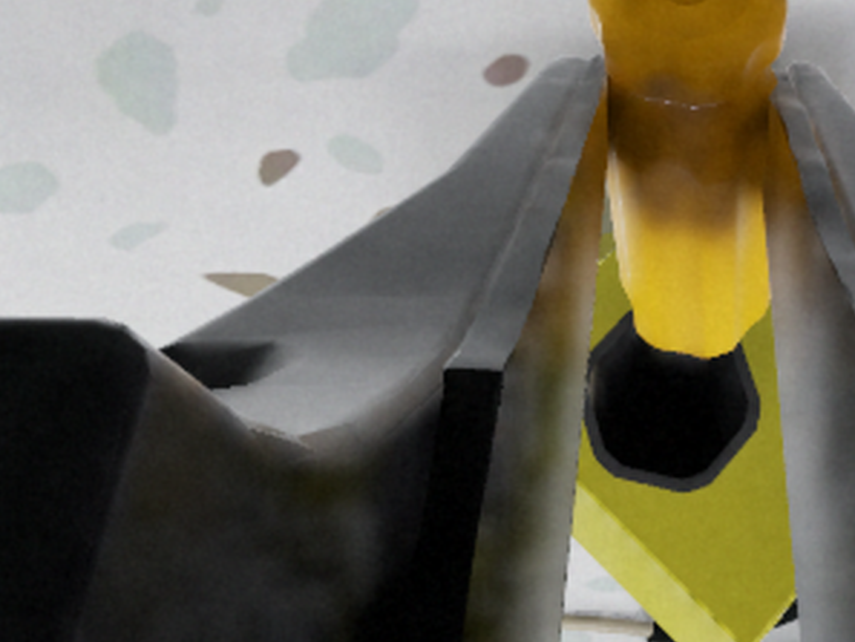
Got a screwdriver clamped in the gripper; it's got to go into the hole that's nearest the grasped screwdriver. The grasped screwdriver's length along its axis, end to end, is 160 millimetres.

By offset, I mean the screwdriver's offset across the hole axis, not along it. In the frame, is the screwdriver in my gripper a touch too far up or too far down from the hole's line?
up
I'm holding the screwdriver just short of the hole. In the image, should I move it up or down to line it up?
down
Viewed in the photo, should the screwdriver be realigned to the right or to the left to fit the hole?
Left
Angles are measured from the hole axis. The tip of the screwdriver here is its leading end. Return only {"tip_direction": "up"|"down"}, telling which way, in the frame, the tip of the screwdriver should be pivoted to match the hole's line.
{"tip_direction": "up"}
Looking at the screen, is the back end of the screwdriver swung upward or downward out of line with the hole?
upward
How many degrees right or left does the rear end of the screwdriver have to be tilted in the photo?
4° right.
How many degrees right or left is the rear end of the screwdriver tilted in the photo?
4° left.
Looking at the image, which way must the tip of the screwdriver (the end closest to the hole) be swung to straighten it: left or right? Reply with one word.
left
